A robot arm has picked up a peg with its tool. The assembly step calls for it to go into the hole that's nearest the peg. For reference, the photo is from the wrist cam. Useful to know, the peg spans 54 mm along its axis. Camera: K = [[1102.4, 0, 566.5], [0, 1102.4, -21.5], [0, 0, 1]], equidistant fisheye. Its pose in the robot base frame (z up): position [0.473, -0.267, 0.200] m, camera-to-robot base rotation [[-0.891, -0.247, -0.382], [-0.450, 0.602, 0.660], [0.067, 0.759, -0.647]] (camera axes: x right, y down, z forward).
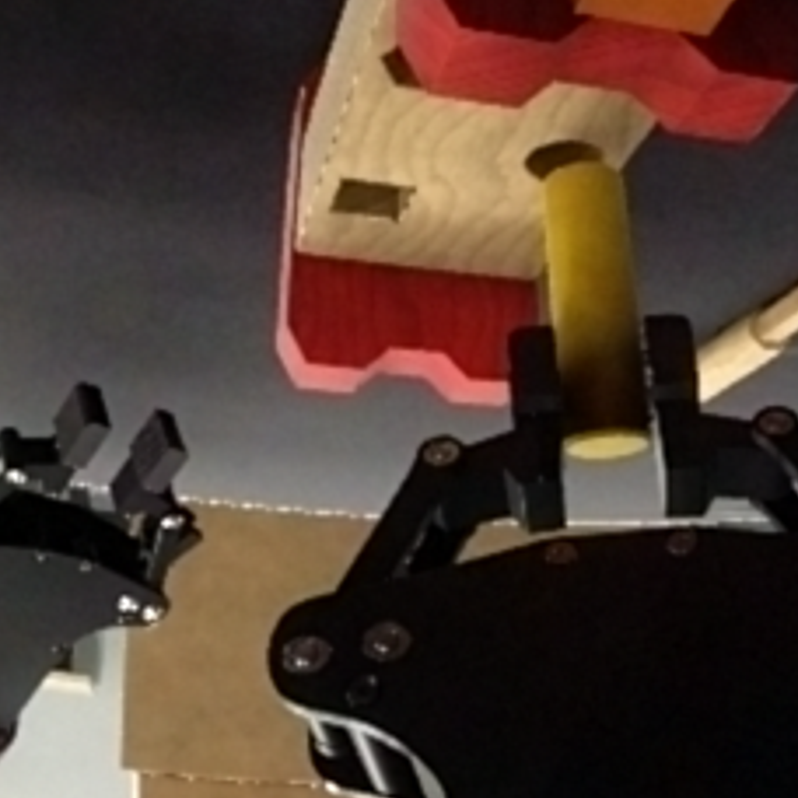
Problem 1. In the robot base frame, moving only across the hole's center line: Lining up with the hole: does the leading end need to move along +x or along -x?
+x
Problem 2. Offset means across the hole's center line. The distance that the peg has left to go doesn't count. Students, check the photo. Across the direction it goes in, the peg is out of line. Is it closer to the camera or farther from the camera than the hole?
Closer
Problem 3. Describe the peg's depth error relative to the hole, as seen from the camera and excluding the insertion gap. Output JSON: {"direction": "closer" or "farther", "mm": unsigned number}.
{"direction": "closer", "mm": 3.2}
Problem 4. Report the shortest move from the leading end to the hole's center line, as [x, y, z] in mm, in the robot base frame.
[1.2, 4.4, 0.0]
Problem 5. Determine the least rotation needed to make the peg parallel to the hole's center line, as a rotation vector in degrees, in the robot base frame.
[0, 1, 0]
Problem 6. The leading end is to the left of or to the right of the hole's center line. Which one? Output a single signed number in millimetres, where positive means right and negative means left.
3.2
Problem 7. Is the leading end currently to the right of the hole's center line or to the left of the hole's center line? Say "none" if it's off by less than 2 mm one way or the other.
Right
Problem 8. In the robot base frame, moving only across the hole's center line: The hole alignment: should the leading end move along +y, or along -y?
+y
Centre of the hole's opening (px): (564,162)
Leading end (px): (582,179)
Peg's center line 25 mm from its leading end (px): (593,296)
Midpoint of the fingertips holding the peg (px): (600,362)
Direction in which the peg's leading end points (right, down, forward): [-0.07, -0.76, 0.64]
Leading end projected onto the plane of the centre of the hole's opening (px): (580,153)
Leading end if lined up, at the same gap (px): (566,188)
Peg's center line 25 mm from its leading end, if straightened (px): (592,296)
